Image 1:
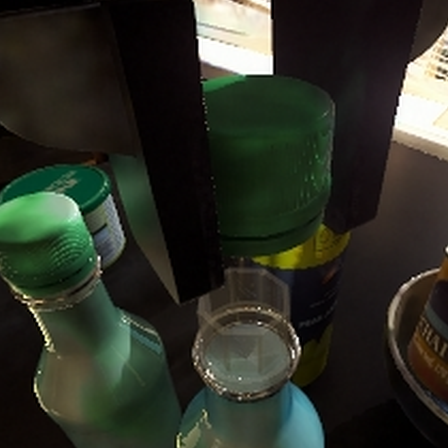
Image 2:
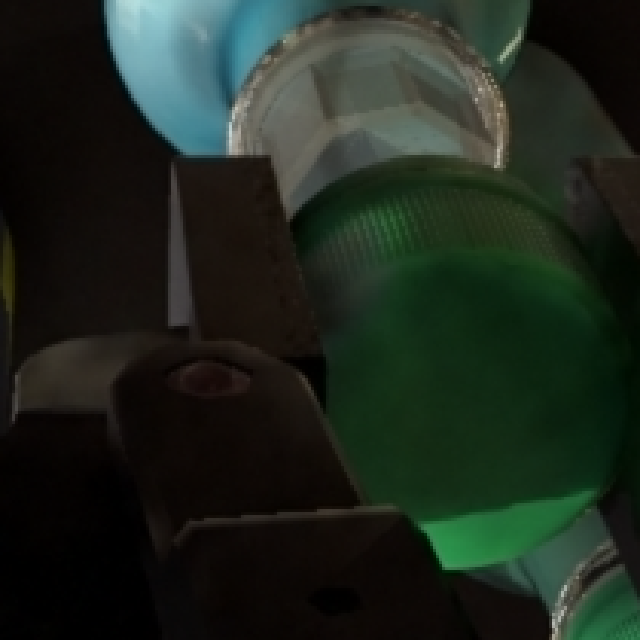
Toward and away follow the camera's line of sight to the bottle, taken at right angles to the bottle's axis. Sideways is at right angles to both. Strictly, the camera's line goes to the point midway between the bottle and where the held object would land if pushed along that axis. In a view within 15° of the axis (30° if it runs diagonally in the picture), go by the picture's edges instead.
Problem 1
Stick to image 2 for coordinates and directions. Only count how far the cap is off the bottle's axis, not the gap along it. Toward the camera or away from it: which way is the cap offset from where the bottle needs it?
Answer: Toward
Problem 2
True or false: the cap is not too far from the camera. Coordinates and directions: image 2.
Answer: True
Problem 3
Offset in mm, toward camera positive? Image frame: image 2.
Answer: 2.2 mm
